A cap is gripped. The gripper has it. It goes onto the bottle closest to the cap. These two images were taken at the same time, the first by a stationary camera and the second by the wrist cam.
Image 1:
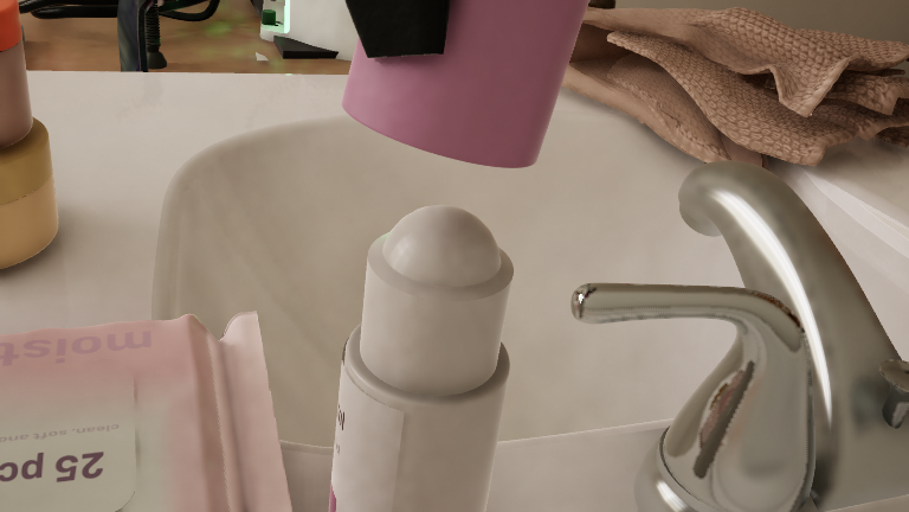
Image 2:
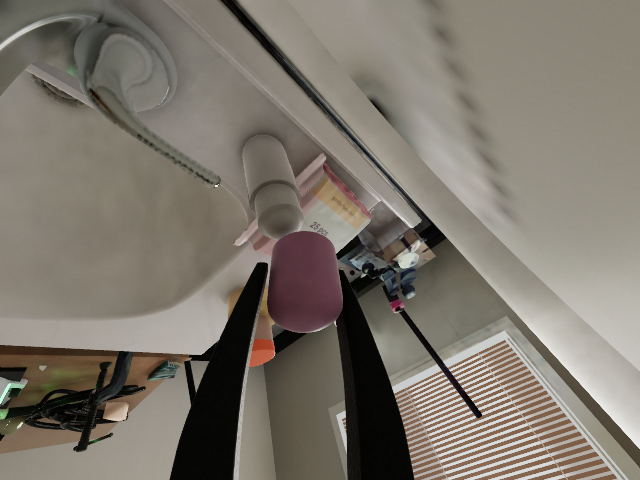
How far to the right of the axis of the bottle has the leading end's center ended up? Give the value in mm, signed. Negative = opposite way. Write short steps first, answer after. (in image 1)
Leading end at [440, 130], bottle at [447, 212]
Gap along the axis ≈ 19.8 mm
Pushed straight on, it lands at [428, 226]
Its miss has a component of 17.7 px left
Scale that way ≈ 5.09 px/mm
Offset = 17.7 / 5.09 = 3.5 mm
Answer: -3.5
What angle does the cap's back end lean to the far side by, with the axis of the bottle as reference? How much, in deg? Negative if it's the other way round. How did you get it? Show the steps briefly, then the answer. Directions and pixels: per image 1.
If it were straight, the cap would be seen about 69° from end-on
It's seen about 78° from end-on
Its back end leans 78 - 69 = 9° to the far side, so its leading end points to the near side
Answer: 9
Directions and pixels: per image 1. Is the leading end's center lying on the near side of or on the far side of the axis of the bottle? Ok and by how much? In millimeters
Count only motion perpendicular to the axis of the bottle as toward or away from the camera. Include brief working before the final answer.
Image 1: leading end at [440, 130], bottle at [447, 212]
Image 2: leading end at [304, 255], bottle at [284, 234]
Let g be the gap along the axis, d the offset away from image 1's camera, and s the offset to the right in image 1
s ≈ -3.5 mm
In image 1 it looks 14.4 mm out along the axis: 0.89 g + 0.45 d + 0.01 s = 14.4
In image 2 it looks 7.8 mm across the axis (right is positive): -0.95 d - 0.31 s = 7.8
Solving: g = 19.8 mm, d = -7.1 mm
Answer: Near side, 7.1 mm
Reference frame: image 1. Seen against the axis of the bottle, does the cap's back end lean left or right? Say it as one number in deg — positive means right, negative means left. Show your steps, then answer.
Leading end at [440, 130]
20 mm back along its center line: [472, 21]
If it were straight, that would be at [453, 20]
The difference has a component of 18.2 px right
At about 5.82 px/mm, that's 18.2 / 5.82 = 3.1 mm
Its back end leans asin(3.1 / 20) = 9° that way, so its leading end points left
Answer: 9
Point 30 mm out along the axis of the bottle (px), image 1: [467, 66]
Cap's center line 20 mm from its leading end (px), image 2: [304, 282]
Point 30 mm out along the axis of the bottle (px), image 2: [294, 271]
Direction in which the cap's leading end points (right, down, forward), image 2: [-0.07, -0.66, 0.75]
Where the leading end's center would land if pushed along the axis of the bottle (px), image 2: [296, 232]
